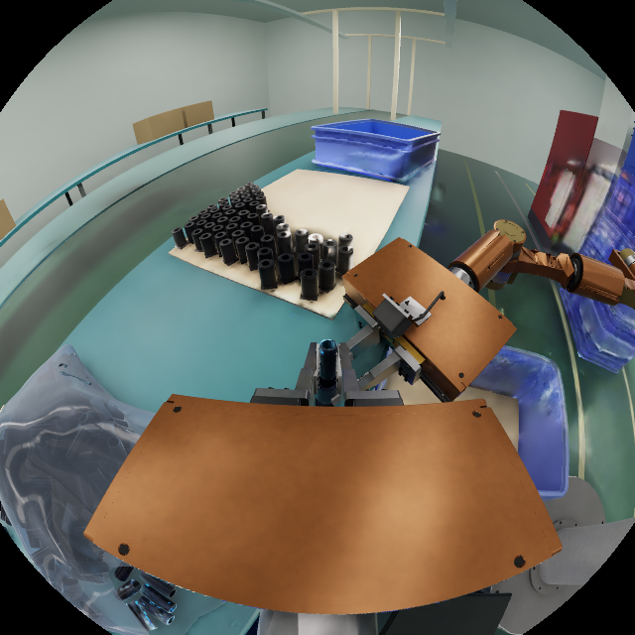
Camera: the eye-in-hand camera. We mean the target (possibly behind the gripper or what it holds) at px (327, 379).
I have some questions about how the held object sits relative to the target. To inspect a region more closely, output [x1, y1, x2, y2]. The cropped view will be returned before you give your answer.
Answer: [290, 320, 390, 420]
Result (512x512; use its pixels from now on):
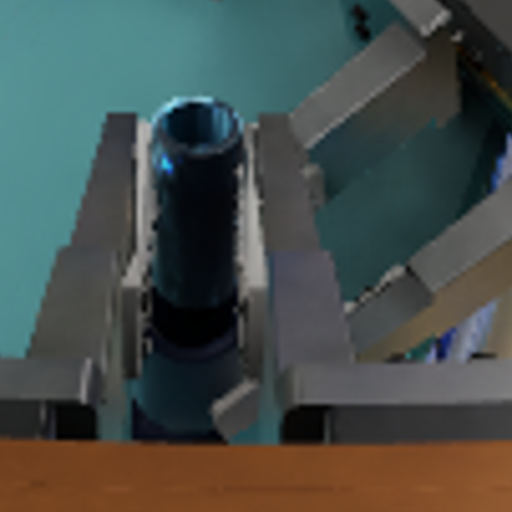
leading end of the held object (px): (195, 280)
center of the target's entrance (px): (191, 306)
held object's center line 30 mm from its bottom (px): (197, 129)
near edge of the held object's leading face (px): (194, 311)
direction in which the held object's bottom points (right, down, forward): [0.02, 0.82, 0.57]
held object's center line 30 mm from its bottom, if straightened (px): (199, 172)

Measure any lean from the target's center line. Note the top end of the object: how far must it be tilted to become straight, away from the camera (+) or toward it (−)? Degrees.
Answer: -14°

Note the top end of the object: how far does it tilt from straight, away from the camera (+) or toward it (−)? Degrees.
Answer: 14°
